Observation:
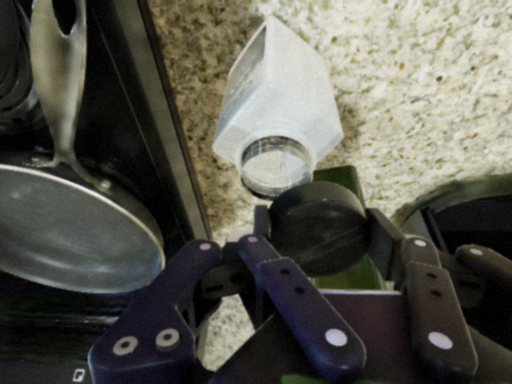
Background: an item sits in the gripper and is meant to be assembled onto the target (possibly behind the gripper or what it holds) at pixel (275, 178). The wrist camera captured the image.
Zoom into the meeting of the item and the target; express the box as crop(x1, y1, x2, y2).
crop(170, 50, 430, 310)
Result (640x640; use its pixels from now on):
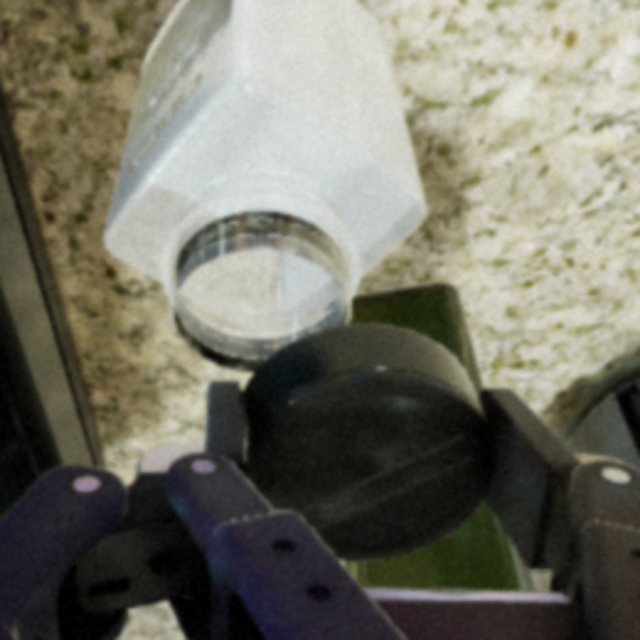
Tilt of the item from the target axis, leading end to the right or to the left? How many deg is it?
3° left
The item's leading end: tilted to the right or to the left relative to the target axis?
Left
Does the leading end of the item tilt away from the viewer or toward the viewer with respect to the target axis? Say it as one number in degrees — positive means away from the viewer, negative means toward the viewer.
11
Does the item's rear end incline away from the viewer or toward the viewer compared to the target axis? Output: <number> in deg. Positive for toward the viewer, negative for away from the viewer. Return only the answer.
11
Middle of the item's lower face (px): (353, 420)
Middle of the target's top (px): (259, 316)
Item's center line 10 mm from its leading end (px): (359, 450)
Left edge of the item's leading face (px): (235, 427)
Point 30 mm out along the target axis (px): (259, 404)
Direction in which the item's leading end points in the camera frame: [0.03, -0.58, 0.81]
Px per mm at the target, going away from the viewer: 2.7
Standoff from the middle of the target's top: 3.5 cm
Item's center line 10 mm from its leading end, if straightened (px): (357, 455)
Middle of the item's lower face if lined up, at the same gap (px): (258, 419)
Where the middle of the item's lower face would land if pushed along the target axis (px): (342, 315)
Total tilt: 12°
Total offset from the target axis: 2.2 cm
